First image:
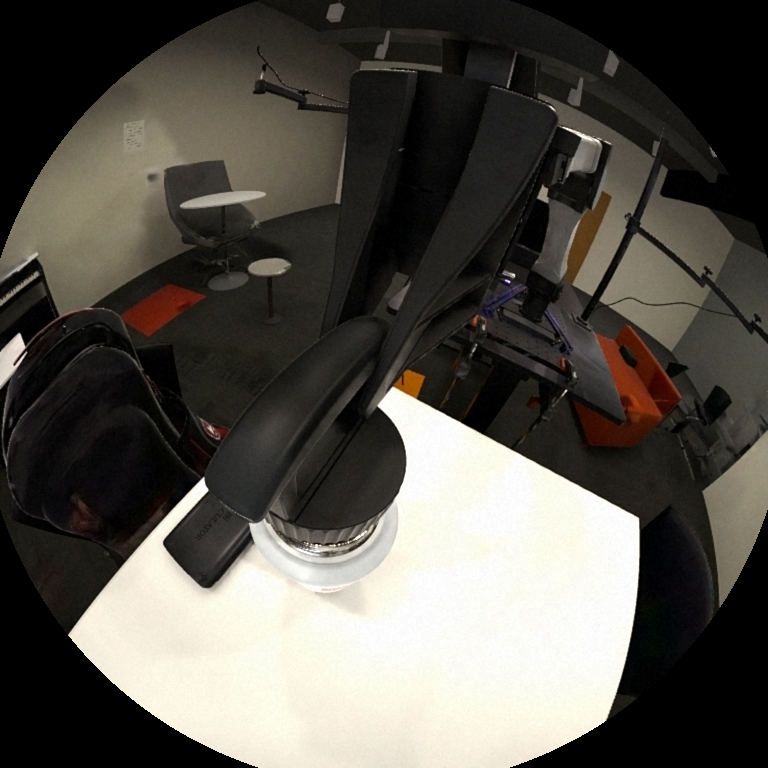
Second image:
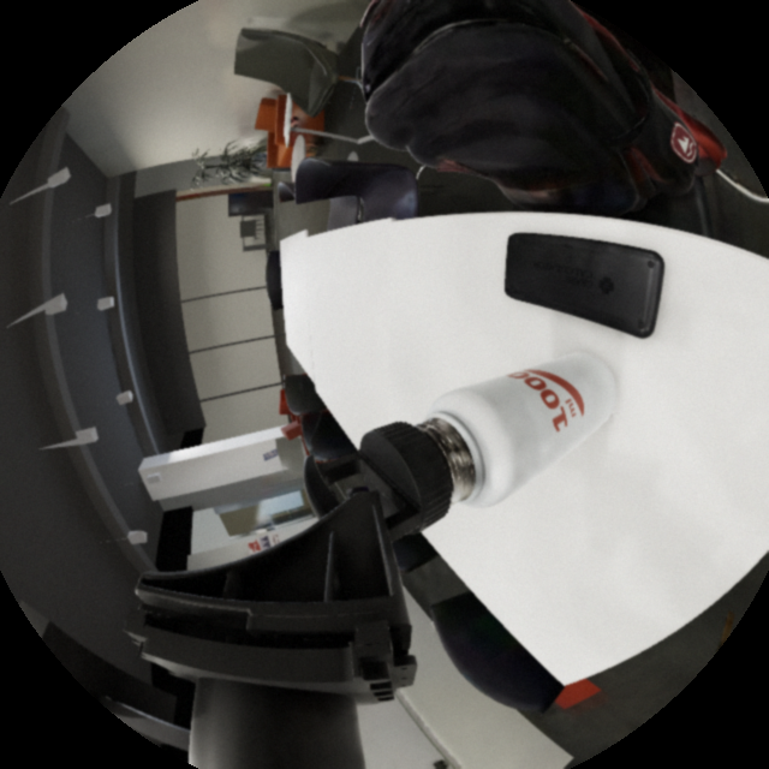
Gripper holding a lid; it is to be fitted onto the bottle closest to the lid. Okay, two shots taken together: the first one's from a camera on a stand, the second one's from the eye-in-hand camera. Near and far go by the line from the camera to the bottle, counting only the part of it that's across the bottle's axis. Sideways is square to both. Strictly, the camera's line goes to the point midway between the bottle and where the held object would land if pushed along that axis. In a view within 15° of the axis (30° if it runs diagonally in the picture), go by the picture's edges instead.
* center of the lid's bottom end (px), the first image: (320, 471)
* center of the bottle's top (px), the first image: (323, 489)
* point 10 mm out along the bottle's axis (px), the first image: (323, 480)
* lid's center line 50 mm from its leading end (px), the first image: (328, 393)
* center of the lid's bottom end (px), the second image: (414, 472)
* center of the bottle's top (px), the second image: (425, 468)
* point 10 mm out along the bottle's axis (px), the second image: (413, 473)
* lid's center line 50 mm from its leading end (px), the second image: (343, 504)
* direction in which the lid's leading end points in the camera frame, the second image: [0.84, -0.24, 0.49]
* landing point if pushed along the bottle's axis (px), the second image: (428, 466)
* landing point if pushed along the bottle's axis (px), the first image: (320, 480)
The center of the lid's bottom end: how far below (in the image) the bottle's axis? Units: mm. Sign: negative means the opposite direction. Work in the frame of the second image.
0
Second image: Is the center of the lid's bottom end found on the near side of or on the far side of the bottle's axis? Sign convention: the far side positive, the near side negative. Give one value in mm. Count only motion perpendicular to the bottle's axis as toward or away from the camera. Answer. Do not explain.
-5
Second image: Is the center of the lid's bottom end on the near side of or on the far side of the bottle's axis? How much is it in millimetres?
near side, 5 mm
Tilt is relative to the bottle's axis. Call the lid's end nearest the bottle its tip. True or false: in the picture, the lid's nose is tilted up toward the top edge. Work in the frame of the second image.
True
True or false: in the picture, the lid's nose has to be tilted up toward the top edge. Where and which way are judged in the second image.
False
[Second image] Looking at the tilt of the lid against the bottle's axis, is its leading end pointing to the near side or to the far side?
far side
